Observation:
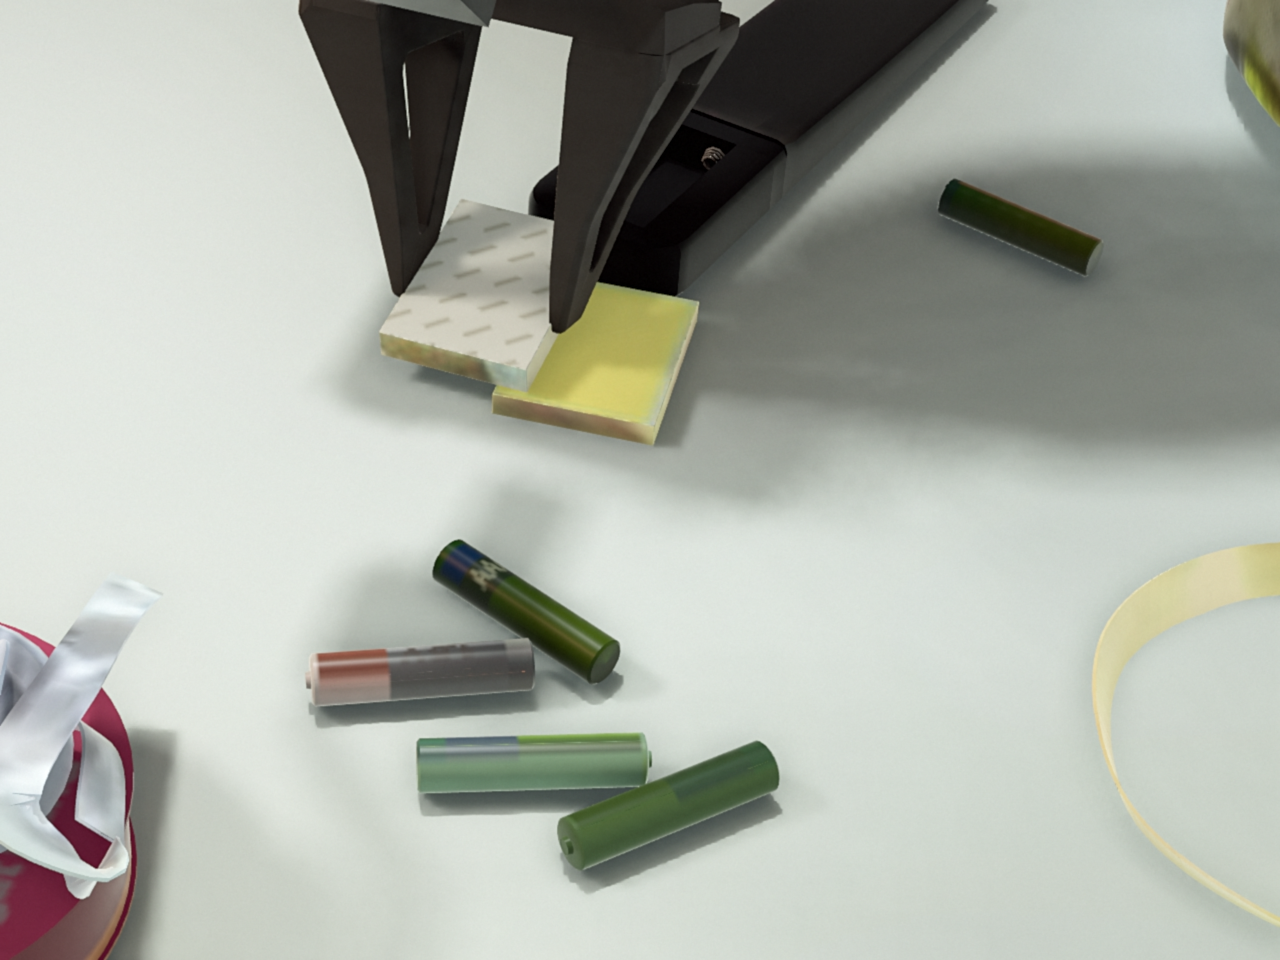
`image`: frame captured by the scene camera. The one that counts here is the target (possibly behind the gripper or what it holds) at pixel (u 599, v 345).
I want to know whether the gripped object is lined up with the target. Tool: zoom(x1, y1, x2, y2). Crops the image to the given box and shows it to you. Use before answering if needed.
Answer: zoom(180, 10, 850, 680)
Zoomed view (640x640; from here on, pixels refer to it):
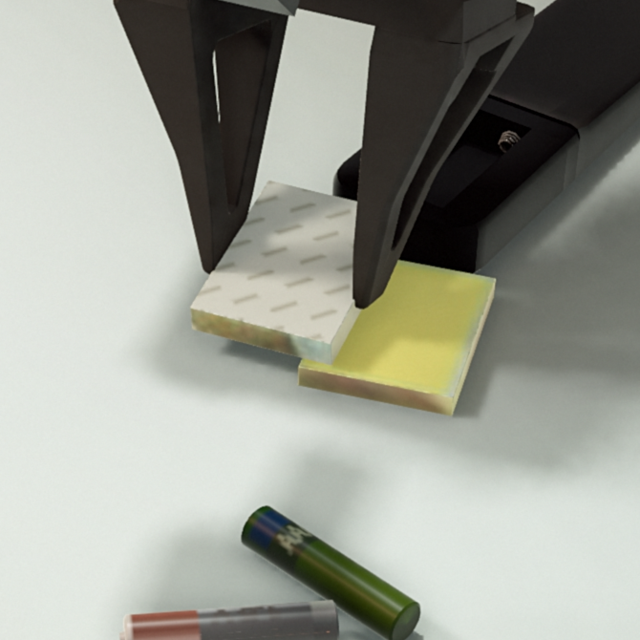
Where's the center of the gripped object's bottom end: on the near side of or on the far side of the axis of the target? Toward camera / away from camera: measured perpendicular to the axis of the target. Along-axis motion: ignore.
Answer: Far side
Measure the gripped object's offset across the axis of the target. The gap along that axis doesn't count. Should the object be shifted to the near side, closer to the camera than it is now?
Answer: Yes
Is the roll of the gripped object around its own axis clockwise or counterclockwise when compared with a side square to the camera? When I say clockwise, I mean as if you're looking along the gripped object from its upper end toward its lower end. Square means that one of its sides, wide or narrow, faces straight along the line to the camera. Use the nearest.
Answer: Clockwise
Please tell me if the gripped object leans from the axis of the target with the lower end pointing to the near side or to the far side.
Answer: Far side
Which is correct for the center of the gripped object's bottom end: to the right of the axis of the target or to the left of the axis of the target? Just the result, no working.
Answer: Left
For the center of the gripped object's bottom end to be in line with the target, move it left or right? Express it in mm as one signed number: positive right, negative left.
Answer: 25.4
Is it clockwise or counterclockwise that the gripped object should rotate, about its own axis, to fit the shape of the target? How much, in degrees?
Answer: Counterclockwise, 6 degrees
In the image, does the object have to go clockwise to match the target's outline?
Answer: No.
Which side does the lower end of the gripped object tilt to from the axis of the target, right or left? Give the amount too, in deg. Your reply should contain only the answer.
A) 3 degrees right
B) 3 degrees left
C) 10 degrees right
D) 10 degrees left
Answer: A
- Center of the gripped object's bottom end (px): [299, 281]
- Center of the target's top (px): [400, 320]
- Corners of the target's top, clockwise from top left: [350, 251], [495, 279], [454, 395], [299, 364]
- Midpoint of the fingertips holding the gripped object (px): [292, 286]
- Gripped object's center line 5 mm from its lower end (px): [298, 266]
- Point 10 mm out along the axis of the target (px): [403, 287]
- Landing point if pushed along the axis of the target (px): [298, 293]
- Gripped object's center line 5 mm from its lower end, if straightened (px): [300, 264]
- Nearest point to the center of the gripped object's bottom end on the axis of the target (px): [401, 308]
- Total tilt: 8 degrees
